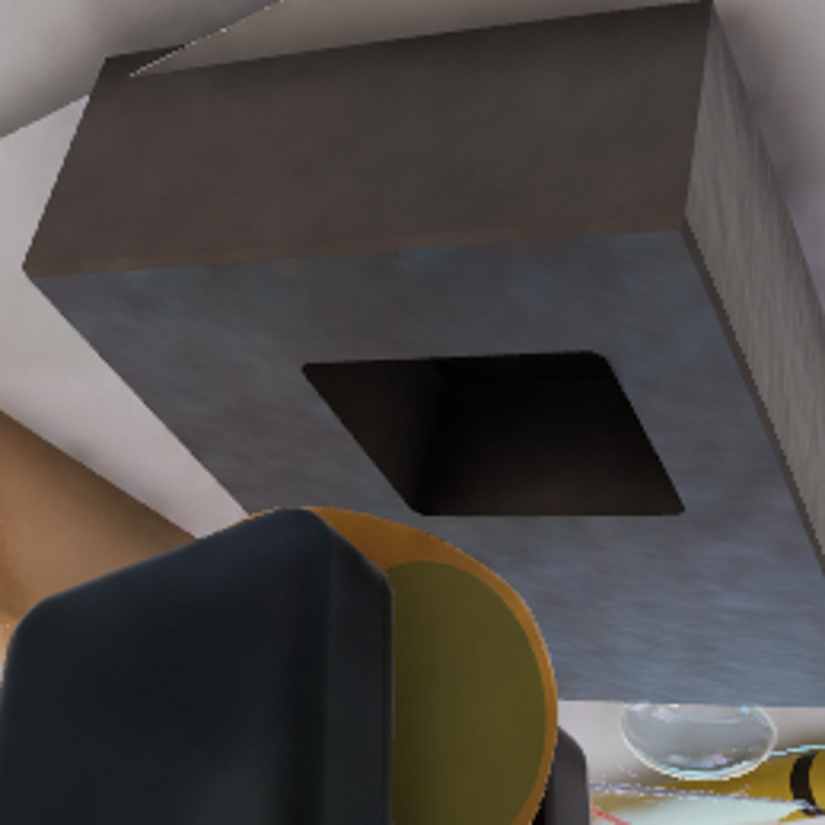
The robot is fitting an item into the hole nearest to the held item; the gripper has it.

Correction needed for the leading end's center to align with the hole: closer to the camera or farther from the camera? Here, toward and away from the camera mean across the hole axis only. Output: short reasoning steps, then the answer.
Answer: Leading end at (377, 579), hole at (499, 442)
Gap along the axis ≈ 13.7 mm
Pushed straight in, it lands at (422, 389)
Its miss has a component of 35.2 px closer to the camera
Scale that way ≈ 7.3 px/mm
Offset = 35.2 / 7.3 = 4.8 mm
So: Farther
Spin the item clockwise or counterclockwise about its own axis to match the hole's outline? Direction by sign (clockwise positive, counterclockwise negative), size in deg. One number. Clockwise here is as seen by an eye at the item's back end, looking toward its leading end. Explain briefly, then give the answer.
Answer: Across its leading end, its midline runs from (256, 505) to (487, 646)
Matched to the hole, that would run from (312, 500) to (433, 647)
So it's rolled about 26° counterclockwise
So: 26
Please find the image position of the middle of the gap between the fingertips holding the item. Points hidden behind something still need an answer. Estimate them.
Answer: (320, 678)
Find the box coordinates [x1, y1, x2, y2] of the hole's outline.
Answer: [294, 350, 689, 516]
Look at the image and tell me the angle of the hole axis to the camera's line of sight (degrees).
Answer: 62
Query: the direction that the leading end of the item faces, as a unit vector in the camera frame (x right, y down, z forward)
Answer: [0.29, -0.81, 0.52]
